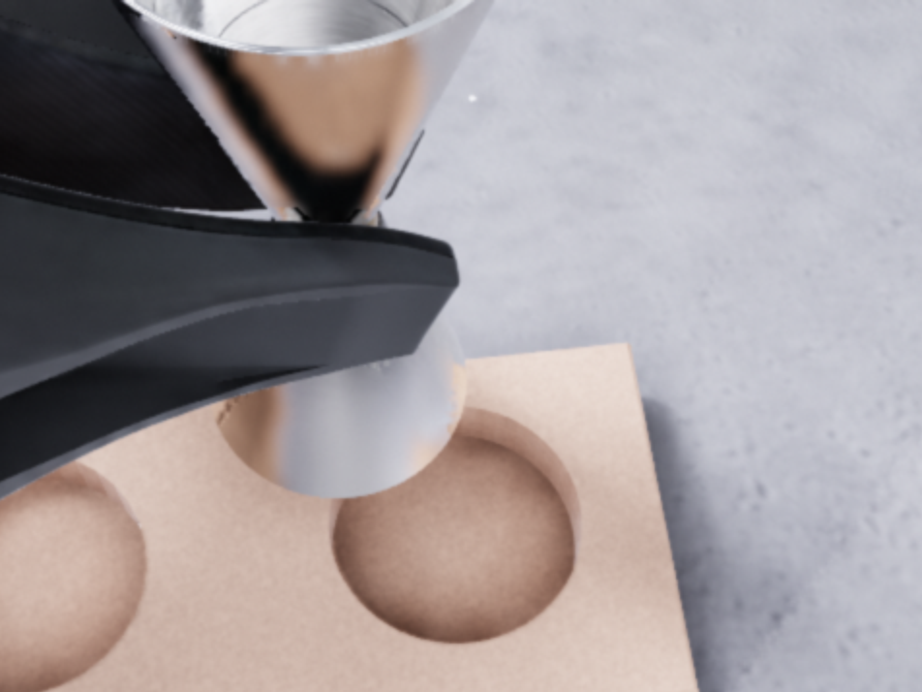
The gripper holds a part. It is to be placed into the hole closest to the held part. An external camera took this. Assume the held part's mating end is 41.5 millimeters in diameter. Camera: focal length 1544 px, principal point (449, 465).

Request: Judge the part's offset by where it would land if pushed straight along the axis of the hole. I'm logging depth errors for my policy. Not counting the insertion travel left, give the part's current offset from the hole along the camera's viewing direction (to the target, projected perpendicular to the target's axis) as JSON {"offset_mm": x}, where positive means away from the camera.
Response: {"offset_mm": 12.2}
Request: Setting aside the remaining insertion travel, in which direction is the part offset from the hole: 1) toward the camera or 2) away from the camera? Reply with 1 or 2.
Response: 2
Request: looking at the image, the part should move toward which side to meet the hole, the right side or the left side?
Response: the right side
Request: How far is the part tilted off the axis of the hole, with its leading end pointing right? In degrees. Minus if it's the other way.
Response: -0.7
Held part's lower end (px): (338, 379)
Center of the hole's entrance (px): (455, 521)
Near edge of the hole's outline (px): (459, 643)
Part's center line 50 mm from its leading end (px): (326, 212)
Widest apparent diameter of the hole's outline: 253 px
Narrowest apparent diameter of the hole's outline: 236 px
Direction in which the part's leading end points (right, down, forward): [-0.03, 0.39, 0.92]
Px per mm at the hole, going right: 5.6
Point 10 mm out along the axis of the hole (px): (457, 500)
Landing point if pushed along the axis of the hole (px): (346, 460)
